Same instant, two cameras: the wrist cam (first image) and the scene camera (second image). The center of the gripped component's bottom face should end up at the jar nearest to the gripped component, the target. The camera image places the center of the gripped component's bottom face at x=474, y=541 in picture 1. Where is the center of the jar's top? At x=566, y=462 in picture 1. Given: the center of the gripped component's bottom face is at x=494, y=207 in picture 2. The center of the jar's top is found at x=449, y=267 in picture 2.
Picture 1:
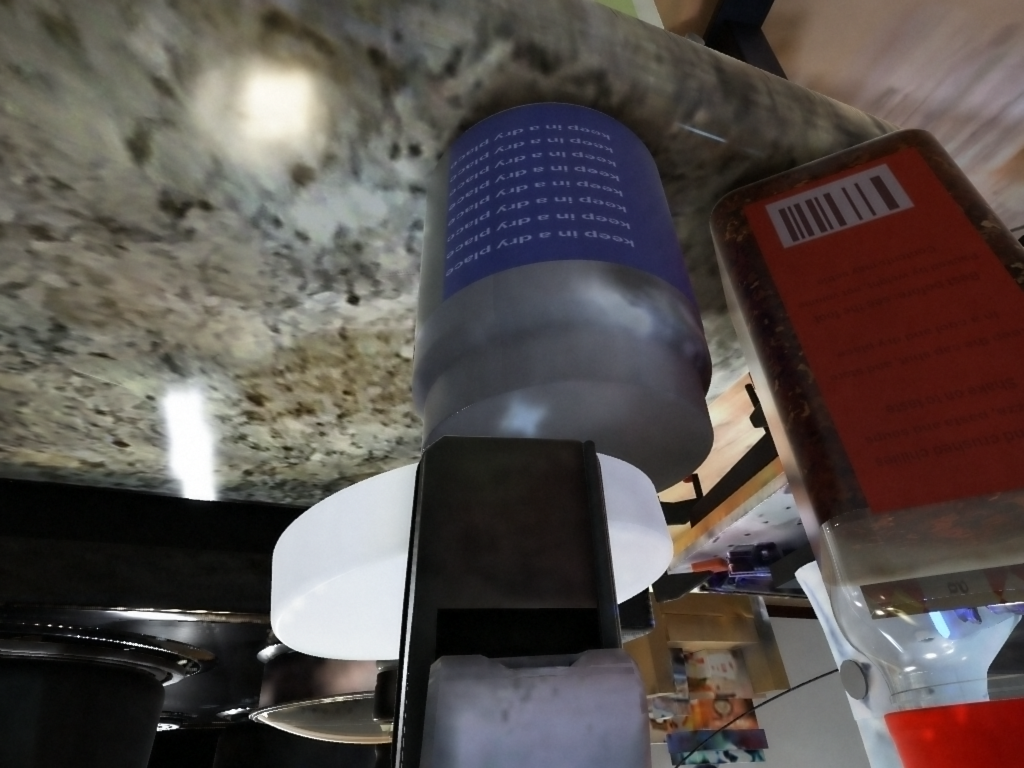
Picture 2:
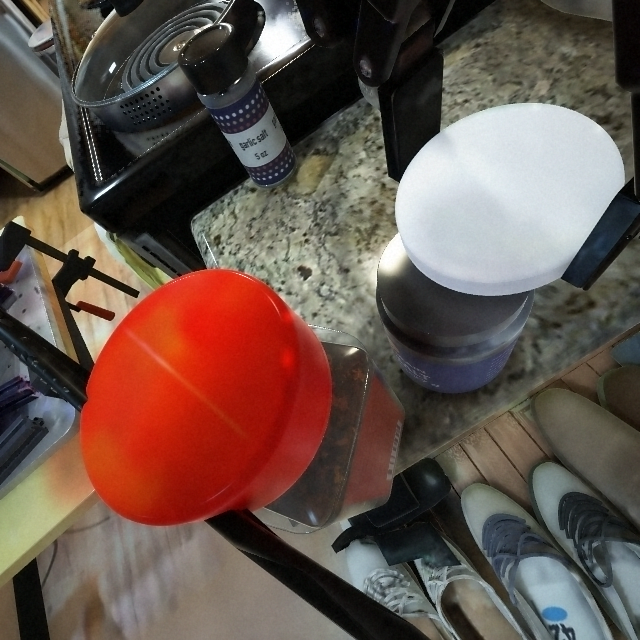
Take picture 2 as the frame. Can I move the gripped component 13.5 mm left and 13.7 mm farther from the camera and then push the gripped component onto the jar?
No. That move goes the wrong way. Tilt the gripped component's rear end 2 deg right and 9 deg farther from the camera, pivoting on its leading end. Shift the gripped component 13.5 mm left and 13.7 mm closer to the camera. Then slide it straight on.
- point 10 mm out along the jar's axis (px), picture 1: x=571, y=508
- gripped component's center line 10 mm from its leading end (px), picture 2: x=495, y=190
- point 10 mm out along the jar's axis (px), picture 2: x=449, y=253
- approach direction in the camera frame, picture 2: [0.33, 0.41, 0.85]
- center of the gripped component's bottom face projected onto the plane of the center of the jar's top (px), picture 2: x=489, y=238
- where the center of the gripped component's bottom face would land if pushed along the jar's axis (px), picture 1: x=474, y=452
